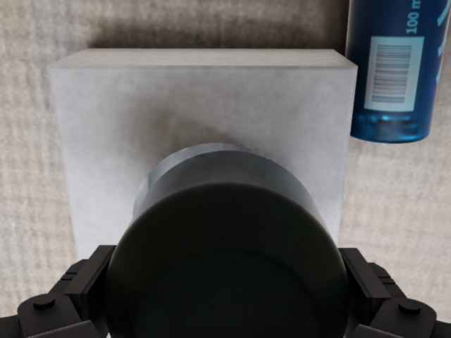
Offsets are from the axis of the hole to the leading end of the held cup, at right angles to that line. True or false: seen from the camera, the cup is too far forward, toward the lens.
True
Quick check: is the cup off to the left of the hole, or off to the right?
It's off to the right.
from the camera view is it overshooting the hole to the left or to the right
to the right
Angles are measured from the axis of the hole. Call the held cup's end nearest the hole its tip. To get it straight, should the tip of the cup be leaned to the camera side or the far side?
Lean it 12.9° to the camera side.
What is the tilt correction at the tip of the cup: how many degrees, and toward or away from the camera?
12.9° toward the camera
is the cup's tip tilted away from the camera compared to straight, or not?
yes
